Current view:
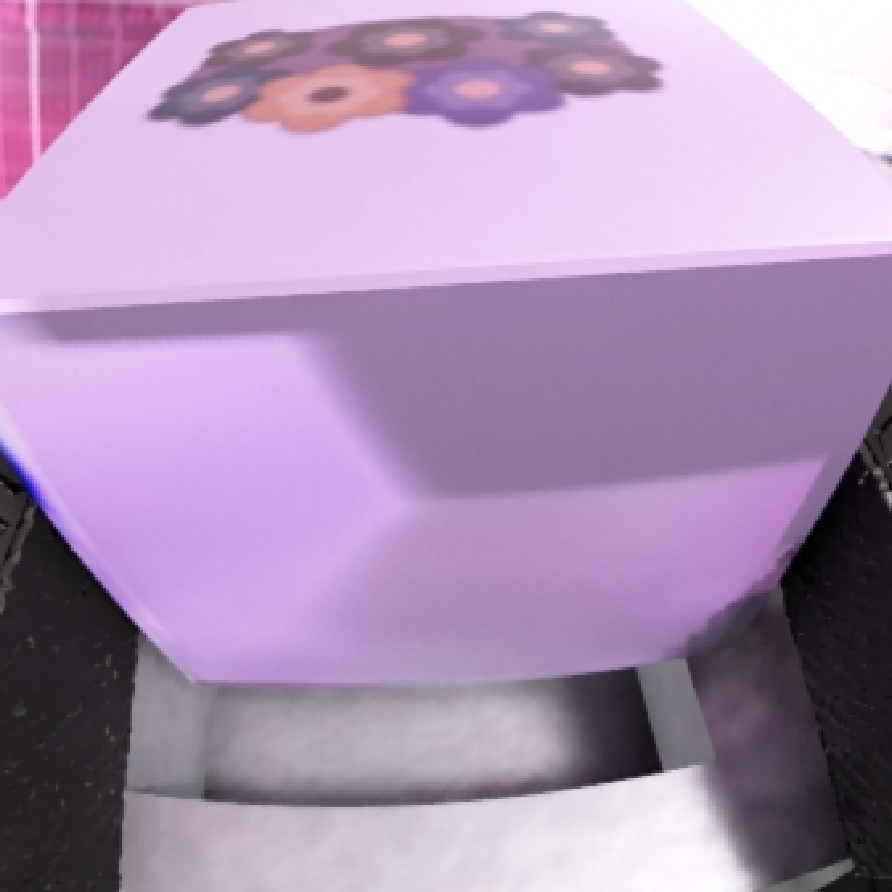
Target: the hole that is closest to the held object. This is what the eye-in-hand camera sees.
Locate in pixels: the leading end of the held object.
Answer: [449, 477]
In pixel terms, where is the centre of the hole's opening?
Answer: [395, 574]
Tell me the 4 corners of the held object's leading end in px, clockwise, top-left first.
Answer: [257, 341], [625, 316], [735, 649], [193, 687]
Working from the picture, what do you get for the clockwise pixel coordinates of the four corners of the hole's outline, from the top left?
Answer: [207, 431], [596, 397], [716, 760], [110, 789]
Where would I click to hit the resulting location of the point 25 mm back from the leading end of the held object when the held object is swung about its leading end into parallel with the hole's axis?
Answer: [431, 334]
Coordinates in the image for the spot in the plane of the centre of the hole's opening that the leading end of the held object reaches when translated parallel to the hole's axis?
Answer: [454, 512]
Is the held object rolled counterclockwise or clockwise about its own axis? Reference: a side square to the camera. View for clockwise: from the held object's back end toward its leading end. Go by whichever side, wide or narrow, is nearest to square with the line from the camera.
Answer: clockwise
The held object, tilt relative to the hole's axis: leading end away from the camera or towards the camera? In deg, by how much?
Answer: 9 deg away
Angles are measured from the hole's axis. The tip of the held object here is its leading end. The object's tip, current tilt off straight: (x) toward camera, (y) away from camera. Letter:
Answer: y
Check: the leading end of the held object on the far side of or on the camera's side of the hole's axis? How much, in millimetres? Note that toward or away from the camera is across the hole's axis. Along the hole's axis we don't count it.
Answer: 9.9 mm to the far side
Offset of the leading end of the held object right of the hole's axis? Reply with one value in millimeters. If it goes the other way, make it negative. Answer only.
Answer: 10.0
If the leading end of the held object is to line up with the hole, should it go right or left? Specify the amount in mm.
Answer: 10.0 mm left
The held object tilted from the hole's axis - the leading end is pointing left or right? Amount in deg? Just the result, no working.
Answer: 0 deg
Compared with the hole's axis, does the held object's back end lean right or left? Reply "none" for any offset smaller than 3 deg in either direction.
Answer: none
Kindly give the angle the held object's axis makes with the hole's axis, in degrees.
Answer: 9
